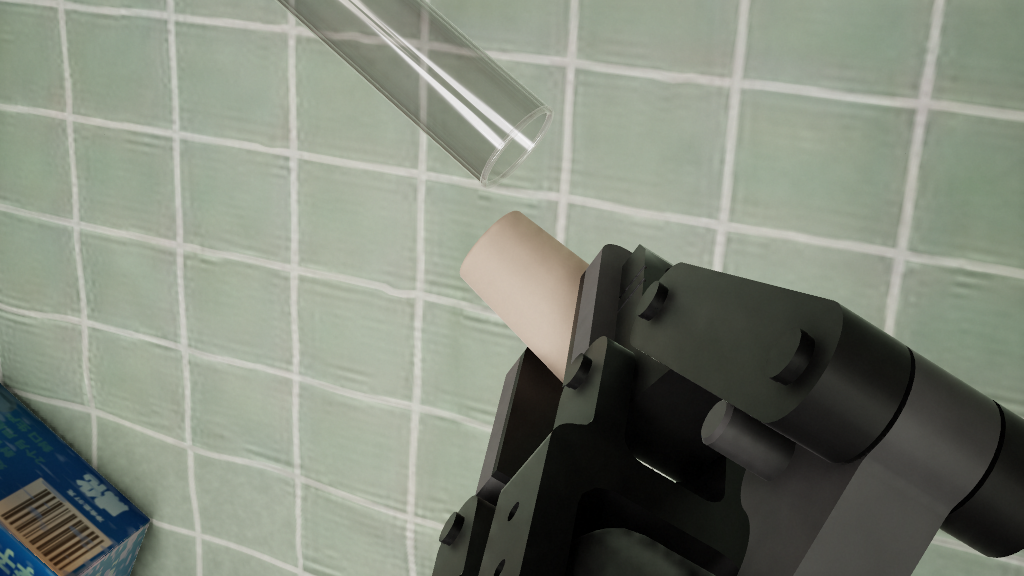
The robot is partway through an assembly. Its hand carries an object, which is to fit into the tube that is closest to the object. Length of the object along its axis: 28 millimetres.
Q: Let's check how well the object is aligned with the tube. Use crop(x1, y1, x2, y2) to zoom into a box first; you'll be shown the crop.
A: crop(230, 30, 610, 410)
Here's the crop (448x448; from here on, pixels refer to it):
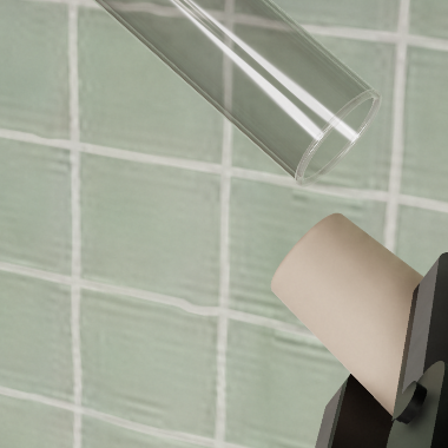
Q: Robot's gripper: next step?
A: Shift the object 16.4 mm toward the top of the picture and 16.4 mm further from the camera. Then guide it straight in.
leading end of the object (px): [304, 250]
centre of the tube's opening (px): [341, 141]
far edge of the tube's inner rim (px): [349, 150]
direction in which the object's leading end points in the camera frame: [-0.73, -0.66, 0.19]
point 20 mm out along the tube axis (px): [434, 222]
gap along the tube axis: 10.8 mm
